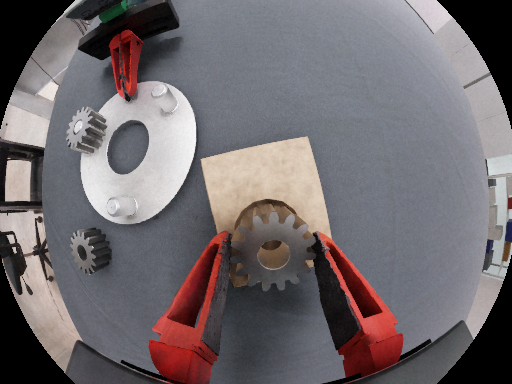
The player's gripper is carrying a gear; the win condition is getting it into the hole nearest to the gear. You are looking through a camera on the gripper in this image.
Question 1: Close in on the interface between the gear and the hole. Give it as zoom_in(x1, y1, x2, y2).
zoom_in(210, 180, 340, 310)
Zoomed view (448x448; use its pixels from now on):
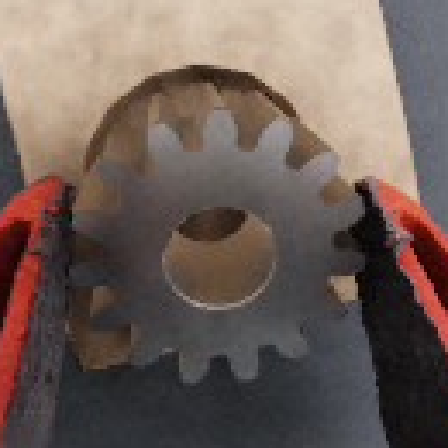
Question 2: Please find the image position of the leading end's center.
x=207, y=202
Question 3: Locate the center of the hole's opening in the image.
x=202, y=185
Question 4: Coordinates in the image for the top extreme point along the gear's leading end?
x=209, y=81
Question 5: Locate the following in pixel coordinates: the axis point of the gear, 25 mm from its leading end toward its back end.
x=220, y=258
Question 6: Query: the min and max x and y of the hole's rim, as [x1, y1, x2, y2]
[81, 64, 318, 297]
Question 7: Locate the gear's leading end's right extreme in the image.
x=326, y=199
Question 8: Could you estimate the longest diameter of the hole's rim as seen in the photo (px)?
239 px
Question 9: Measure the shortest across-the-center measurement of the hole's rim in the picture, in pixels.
230 px
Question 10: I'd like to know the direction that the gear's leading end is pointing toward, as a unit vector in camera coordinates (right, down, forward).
[0.01, -0.06, 1.00]
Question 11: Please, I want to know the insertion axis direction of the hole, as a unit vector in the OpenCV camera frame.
[-0.06, 0.04, 1.00]
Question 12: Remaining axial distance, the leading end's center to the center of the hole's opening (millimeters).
Can't tell exactly when looking along the axis: roughly 0 to 10 mm. A look from the side would help.
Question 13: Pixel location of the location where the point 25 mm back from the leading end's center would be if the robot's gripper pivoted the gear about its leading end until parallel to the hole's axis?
x=232, y=240
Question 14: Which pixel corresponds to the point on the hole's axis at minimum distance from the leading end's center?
x=205, y=189
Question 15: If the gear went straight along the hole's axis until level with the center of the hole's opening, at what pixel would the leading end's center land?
x=204, y=197
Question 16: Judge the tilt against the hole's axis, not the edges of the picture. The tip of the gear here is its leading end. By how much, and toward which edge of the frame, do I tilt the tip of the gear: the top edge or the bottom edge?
6.0° toward the bottom edge
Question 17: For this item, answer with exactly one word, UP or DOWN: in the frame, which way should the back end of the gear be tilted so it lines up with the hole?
UP
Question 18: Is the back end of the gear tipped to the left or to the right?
left
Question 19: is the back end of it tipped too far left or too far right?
left
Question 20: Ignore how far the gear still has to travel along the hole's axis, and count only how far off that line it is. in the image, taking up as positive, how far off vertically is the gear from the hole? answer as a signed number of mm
-2.2 mm
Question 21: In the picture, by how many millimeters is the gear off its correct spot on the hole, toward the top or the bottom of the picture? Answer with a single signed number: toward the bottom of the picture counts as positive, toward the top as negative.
+2.2 mm
